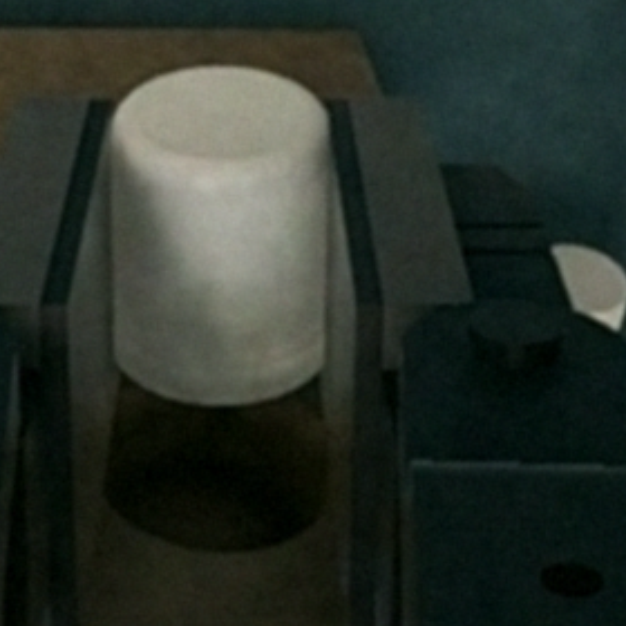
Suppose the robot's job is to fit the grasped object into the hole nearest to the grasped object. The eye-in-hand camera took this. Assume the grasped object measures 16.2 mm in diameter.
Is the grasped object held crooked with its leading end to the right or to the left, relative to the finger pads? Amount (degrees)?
0°
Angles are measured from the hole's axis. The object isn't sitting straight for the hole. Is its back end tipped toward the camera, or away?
Away
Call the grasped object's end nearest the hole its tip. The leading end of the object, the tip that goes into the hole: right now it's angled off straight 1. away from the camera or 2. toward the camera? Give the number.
2
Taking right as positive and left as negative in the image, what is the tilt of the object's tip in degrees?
7°
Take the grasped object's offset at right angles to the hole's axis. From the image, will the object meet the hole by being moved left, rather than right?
No
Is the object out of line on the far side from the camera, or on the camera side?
On the far side from the camera, 6.5 mm.
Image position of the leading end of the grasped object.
[221, 336]
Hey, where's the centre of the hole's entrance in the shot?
[213, 457]
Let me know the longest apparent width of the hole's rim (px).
252 px
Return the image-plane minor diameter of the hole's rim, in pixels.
180 px
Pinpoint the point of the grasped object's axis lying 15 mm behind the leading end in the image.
[221, 160]
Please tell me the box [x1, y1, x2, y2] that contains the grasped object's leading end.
[108, 271, 333, 406]
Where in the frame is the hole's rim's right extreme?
[338, 478]
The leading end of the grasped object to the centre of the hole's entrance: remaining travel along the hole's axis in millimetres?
5.8 mm
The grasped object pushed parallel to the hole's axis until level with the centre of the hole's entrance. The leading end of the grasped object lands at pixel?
[211, 393]
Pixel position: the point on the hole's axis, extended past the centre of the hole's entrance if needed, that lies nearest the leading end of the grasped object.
[223, 399]
